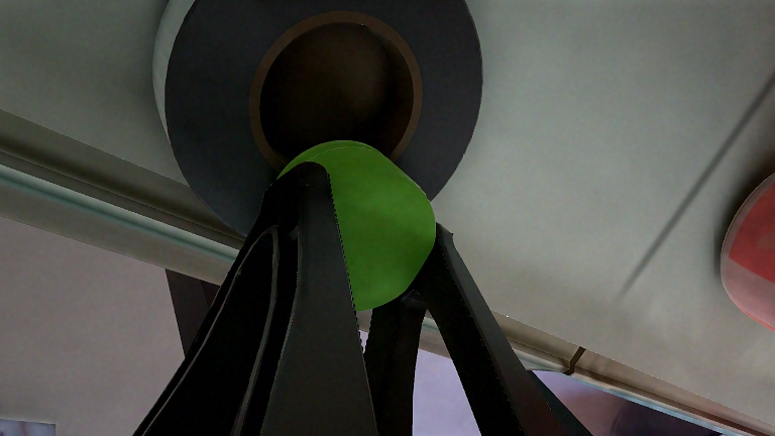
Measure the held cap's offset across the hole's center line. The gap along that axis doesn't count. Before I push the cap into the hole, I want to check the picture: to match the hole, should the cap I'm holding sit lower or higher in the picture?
higher

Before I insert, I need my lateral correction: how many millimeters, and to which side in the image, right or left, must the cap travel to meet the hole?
2.6 mm, right
